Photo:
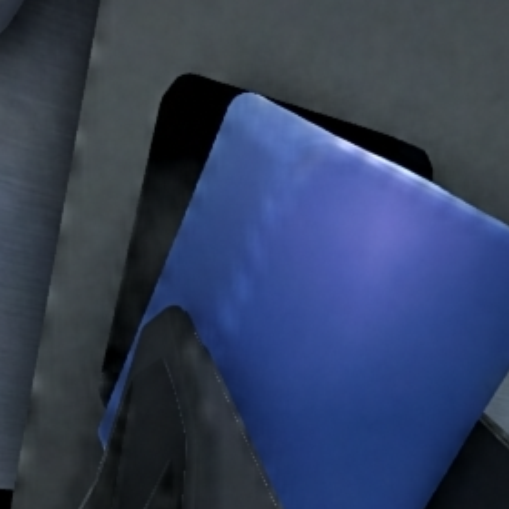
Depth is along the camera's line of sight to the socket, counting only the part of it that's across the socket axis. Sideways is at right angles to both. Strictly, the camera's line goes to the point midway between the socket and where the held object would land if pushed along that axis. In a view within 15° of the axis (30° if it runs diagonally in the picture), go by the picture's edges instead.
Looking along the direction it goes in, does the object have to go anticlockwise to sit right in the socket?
Yes
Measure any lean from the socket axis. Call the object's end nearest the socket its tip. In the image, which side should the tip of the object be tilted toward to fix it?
Right
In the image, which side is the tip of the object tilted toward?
Left
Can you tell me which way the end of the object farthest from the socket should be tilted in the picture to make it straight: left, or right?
Left
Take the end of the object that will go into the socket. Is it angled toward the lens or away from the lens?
Toward the lens
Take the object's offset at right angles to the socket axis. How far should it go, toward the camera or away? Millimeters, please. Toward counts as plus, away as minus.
+3.2 mm
